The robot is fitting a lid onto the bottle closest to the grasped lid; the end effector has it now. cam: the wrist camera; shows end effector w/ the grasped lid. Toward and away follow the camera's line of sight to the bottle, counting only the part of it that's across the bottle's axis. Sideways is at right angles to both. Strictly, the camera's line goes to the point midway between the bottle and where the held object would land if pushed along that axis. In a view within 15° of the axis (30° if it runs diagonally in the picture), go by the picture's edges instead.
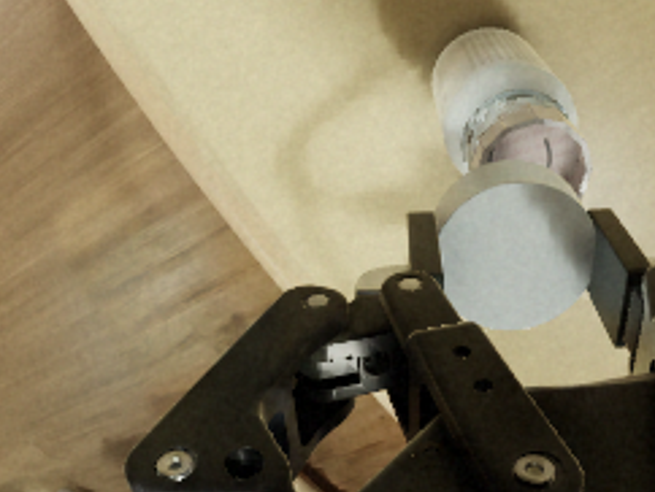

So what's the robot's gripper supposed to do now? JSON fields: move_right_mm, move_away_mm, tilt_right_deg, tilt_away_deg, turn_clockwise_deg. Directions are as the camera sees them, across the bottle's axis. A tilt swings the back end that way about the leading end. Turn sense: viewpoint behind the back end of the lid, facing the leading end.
{"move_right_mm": 14.6, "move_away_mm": 0.5, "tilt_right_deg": -1, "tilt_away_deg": 7, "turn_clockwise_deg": 0}
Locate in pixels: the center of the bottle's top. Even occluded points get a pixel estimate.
(535, 173)
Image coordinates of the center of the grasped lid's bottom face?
(507, 233)
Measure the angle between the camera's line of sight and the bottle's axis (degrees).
30°
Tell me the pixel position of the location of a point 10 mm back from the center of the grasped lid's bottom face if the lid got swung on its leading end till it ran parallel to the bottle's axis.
(514, 253)
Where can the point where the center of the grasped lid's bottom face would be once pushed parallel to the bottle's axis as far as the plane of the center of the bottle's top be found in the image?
(493, 190)
